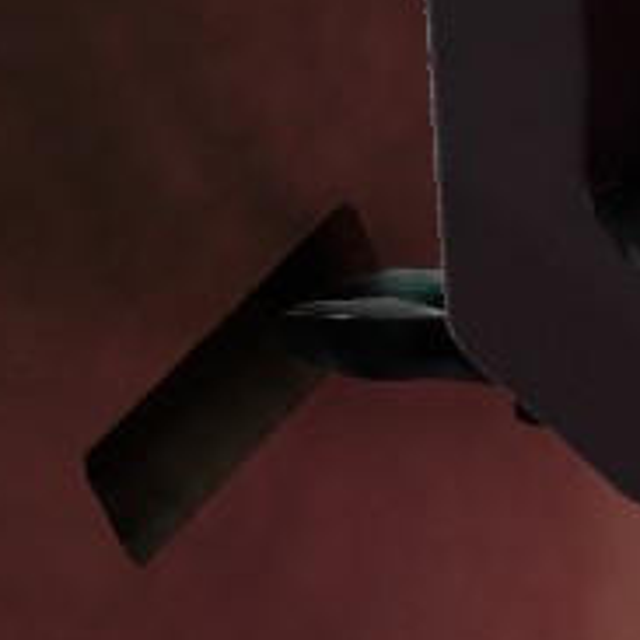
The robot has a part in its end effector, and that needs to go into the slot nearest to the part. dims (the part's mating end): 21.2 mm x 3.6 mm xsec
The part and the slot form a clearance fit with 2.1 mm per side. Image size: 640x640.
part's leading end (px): (362, 300)
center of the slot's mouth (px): (246, 378)
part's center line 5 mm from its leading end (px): (426, 305)
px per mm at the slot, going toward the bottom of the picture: 17.6
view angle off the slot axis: 46°
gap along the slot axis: 0.7 mm
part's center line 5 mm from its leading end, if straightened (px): (427, 304)
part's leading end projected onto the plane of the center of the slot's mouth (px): (354, 299)
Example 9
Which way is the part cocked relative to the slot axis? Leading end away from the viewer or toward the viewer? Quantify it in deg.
away, 1°
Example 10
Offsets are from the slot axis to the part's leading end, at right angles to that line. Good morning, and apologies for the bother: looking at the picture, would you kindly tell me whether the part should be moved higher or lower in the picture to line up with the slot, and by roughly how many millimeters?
Lower, by 5.0 mm
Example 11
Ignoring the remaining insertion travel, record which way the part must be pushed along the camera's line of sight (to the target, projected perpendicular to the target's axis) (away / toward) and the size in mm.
Toward, 8.6 mm
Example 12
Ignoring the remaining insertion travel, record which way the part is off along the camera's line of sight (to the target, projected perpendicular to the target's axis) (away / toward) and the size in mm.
Away, 8.6 mm
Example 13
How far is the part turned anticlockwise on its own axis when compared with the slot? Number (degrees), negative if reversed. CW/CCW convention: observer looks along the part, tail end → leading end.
-24
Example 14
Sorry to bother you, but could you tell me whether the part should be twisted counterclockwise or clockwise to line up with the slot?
Counterclockwise
